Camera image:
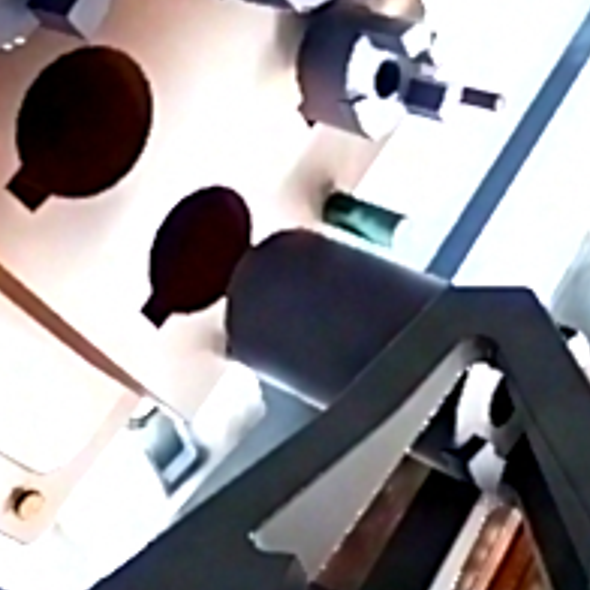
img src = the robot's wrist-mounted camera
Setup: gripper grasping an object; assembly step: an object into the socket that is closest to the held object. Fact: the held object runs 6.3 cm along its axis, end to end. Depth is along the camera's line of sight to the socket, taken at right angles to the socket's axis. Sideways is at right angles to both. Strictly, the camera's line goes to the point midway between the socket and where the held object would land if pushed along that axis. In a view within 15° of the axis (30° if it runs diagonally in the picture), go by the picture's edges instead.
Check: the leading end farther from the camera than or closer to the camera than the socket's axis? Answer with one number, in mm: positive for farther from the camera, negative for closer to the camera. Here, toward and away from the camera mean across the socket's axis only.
-7.1
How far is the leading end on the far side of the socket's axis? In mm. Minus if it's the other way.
-7.1
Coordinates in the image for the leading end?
(277, 295)
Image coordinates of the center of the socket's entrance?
(198, 258)
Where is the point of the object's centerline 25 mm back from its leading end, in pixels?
(377, 340)
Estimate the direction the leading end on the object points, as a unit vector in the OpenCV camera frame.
[-0.79, -0.20, 0.58]
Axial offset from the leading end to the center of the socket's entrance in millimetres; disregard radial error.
30.4 mm
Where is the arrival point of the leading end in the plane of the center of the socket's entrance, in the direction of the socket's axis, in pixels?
(175, 249)
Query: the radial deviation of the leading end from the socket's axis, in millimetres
7.1
